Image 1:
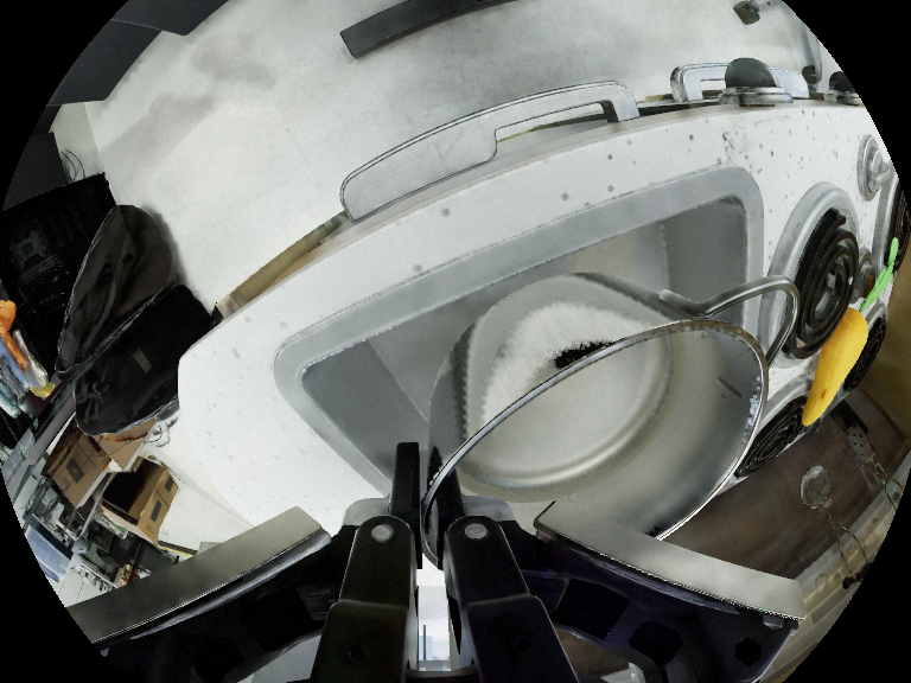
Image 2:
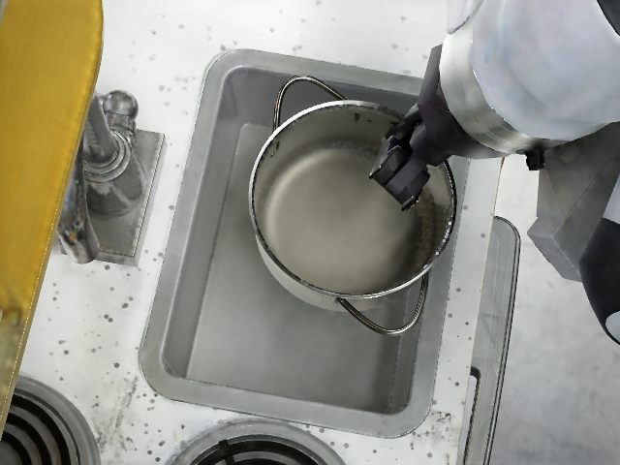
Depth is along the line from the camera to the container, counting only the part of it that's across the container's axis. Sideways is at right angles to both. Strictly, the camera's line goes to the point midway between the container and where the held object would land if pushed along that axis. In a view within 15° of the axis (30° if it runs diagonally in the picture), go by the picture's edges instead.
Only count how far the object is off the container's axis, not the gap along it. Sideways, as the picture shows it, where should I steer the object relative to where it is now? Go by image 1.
Further right

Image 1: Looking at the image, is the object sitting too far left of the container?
Yes

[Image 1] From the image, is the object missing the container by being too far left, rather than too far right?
Yes

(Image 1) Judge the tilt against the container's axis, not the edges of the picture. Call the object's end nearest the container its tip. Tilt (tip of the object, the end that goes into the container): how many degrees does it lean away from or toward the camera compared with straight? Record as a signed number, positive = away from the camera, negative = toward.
3°

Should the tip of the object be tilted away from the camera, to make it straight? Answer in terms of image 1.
No

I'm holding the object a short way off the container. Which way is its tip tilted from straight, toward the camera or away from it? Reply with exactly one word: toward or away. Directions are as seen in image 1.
away

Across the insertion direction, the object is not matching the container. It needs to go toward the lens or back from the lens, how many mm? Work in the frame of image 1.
Back from the lens, 20.1 mm.

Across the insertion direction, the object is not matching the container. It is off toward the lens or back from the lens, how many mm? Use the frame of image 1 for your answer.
Toward the lens, 20.1 mm.

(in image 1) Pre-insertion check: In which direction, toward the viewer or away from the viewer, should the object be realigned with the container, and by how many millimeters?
Away from the viewer, 20.1 mm

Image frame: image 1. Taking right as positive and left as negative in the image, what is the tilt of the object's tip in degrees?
-5°

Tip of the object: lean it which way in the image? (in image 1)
Right

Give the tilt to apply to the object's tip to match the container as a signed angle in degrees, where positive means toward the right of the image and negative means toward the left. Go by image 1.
+5°
